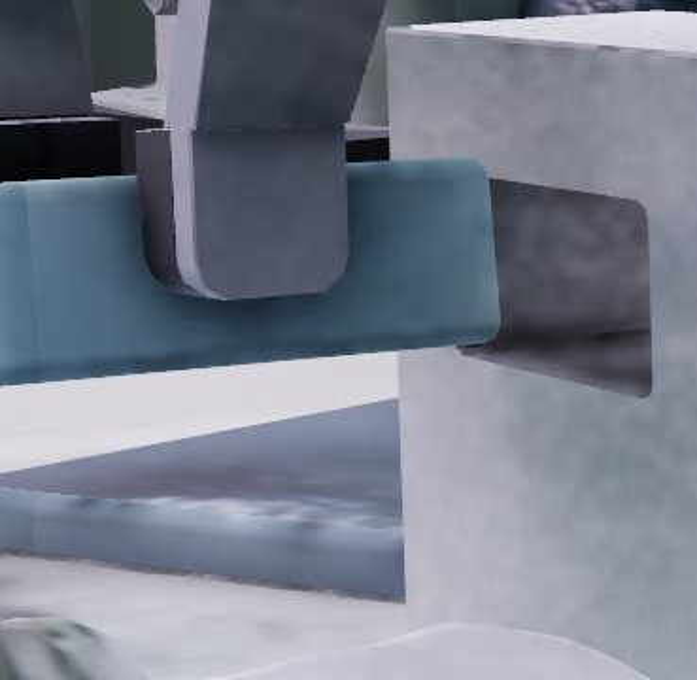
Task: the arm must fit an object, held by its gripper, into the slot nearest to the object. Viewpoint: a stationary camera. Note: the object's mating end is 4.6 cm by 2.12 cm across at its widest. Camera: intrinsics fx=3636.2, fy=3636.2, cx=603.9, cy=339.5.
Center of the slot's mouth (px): [546, 281]
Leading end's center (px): [411, 255]
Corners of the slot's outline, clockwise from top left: [447, 171], [648, 201], [653, 401], [453, 353]
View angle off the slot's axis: 61°
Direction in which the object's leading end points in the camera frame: [0.85, -0.08, 0.53]
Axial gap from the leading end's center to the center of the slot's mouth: 15 mm
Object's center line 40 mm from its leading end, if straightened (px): [97, 286]
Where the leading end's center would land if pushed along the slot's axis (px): [524, 244]
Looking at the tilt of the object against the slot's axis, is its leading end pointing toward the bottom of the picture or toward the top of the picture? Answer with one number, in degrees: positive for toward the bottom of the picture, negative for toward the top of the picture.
1
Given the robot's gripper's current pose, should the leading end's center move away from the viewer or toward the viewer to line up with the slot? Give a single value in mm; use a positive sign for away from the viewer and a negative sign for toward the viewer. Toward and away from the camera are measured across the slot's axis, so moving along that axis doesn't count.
-4
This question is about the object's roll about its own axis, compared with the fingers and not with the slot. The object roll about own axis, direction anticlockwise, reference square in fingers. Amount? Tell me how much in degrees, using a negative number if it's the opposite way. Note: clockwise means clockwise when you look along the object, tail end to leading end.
5
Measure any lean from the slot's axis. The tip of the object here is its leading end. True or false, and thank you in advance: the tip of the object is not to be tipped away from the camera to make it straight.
True
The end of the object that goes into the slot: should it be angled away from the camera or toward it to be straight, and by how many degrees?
Toward the camera, 2°
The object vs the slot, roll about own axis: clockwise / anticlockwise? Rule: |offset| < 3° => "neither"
Anticlockwise
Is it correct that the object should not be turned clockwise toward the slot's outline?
No
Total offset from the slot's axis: 6 mm
